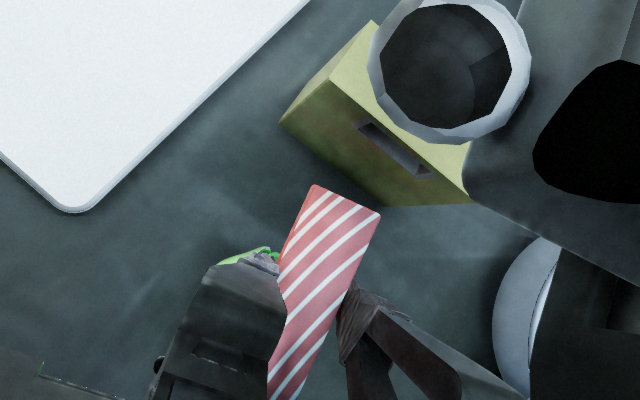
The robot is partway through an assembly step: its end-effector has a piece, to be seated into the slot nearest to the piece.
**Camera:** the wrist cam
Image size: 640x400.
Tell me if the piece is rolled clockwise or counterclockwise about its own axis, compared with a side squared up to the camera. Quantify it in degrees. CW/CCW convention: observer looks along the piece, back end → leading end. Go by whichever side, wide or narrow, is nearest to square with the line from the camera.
10° clockwise
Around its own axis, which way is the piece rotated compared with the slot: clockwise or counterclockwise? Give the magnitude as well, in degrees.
7° counterclockwise
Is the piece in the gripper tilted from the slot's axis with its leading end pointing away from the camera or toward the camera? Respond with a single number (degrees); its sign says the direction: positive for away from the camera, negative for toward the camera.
-13
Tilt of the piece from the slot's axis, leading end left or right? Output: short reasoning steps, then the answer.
Leading end at [346, 198]
50 mm back along its center line: [288, 324]
If it were straight, that would be at [266, 317]
The difference has a component of 23.3 px right
At about 2.85 px/mm, that's 23.3 / 2.85 = 8.2 mm
Its back end leans asin(8.2 / 50) = 9° that way, so its leading end points left
Final answer: left
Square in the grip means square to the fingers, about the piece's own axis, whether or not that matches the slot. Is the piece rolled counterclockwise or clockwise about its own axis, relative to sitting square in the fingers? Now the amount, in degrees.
6° counterclockwise
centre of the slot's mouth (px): [393, 150]
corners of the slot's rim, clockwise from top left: [357, 129], [371, 122], [431, 172], [413, 175]
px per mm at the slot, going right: 2.7
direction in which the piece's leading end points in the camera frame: [0.42, -0.91, -0.02]
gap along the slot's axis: 25.2 mm
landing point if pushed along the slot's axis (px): [384, 144]
